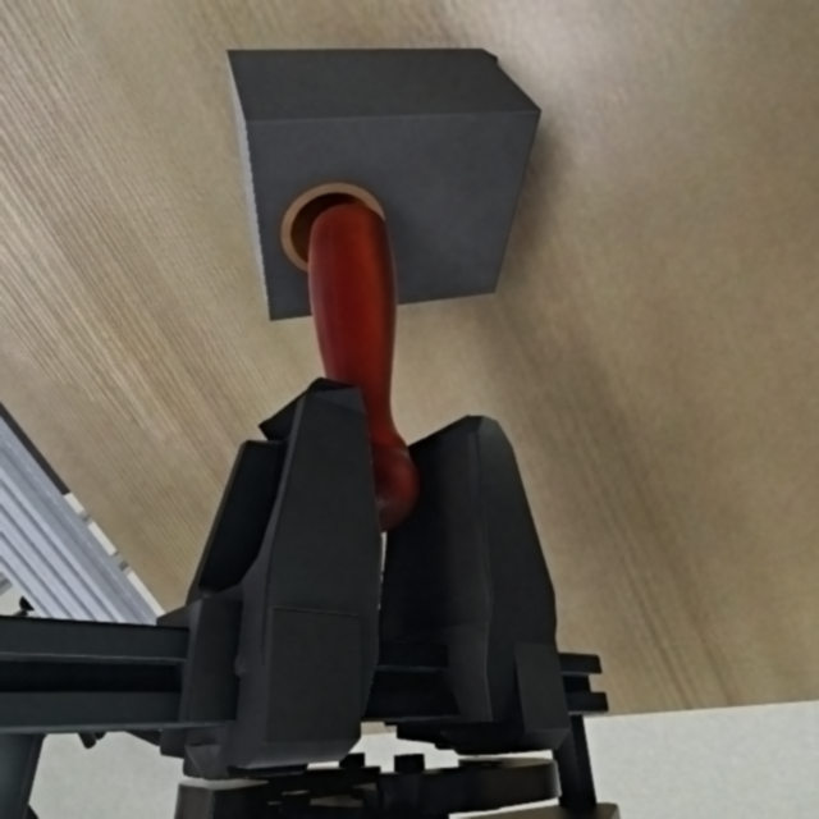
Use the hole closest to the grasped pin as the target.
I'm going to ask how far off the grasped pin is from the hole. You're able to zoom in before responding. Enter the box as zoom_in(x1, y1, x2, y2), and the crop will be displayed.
zoom_in(170, 110, 510, 450)
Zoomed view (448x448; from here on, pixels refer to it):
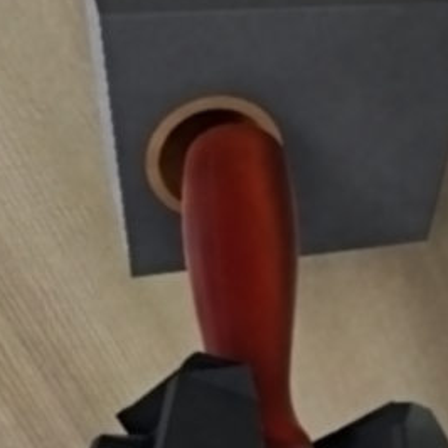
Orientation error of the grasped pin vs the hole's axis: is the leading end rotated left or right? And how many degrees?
Right, 12°
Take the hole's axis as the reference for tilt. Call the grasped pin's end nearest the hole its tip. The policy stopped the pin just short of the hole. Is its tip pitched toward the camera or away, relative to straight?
Its tip is pitched toward the camera.
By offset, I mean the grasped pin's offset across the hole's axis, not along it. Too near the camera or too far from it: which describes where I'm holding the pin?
Too near the camera.
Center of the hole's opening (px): (216, 161)
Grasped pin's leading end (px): (236, 162)
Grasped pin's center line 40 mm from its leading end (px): (248, 349)
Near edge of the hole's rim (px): (196, 112)
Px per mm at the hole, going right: 5.4
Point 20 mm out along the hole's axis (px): (241, 228)
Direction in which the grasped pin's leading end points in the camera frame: [-0.10, -0.85, 0.52]
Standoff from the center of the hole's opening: 7 mm
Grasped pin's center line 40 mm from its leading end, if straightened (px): (299, 319)
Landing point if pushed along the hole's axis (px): (227, 140)
